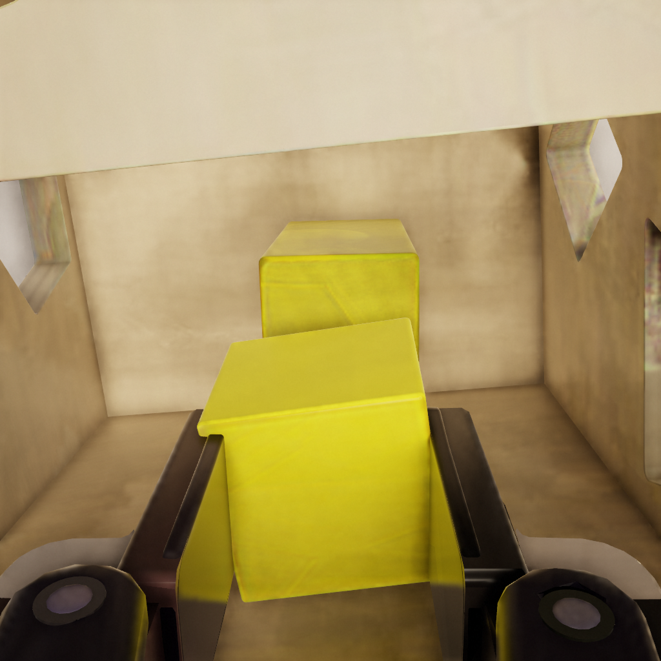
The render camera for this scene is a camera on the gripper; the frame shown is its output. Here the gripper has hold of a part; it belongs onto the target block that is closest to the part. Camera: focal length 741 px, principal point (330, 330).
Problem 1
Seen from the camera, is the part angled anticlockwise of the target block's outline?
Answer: Yes
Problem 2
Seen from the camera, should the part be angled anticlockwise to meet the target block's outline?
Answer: No
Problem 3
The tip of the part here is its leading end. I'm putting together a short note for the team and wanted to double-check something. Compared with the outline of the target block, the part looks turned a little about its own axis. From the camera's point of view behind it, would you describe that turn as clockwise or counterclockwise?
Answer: Counterclockwise
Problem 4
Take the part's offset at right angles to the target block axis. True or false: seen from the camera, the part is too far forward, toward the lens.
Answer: False
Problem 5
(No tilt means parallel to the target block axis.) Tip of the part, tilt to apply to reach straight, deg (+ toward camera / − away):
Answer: -6°
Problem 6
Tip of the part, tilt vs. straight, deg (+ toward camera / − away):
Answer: 6°
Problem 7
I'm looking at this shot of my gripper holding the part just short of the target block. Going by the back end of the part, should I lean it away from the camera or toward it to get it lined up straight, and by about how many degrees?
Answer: Toward the camera, 6°
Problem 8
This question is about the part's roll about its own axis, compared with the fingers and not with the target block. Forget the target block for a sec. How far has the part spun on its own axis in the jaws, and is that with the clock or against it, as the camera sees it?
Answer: 9 degrees against the clock
